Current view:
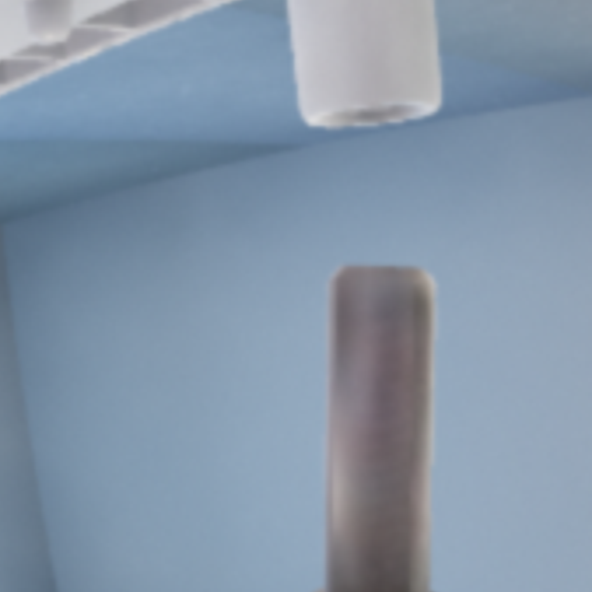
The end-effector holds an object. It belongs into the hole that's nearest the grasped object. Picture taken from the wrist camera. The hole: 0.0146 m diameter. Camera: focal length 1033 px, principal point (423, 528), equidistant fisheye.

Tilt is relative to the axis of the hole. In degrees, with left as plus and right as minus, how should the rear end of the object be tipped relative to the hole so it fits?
-8°

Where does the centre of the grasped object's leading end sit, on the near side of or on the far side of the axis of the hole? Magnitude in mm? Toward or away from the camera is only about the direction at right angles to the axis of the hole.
Unclear from this view: somewhere between 15 mm to the near side and 1 mm to the near side. A closer look or another angle would help.

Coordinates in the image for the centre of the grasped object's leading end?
(382, 267)

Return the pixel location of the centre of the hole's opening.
(372, 115)

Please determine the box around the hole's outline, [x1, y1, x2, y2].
[318, 105, 425, 124]

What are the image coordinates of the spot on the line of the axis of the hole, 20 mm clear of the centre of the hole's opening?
(385, 251)

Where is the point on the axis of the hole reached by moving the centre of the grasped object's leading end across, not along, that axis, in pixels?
(387, 267)

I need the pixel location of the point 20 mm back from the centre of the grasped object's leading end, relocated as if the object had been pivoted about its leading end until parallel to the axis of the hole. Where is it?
(397, 412)
